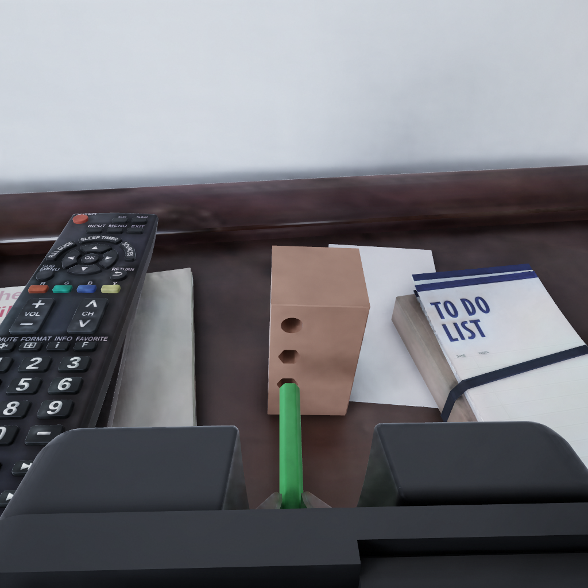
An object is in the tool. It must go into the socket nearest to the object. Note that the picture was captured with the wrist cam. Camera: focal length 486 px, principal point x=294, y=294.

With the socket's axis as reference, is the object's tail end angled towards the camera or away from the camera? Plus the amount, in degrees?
1 degree away
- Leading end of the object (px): x=289, y=387
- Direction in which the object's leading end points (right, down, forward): [-0.02, -0.69, 0.72]
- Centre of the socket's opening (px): x=289, y=356
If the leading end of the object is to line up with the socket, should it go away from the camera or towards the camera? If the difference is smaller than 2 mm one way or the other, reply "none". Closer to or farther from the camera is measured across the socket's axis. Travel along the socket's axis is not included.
Away
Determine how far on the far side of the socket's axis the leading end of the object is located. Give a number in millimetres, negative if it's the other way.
-3.5
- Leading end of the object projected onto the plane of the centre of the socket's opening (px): x=288, y=351
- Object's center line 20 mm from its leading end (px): x=290, y=434
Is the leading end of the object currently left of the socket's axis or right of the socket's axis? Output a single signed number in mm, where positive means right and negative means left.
-0.2
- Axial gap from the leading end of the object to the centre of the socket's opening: 18.5 mm
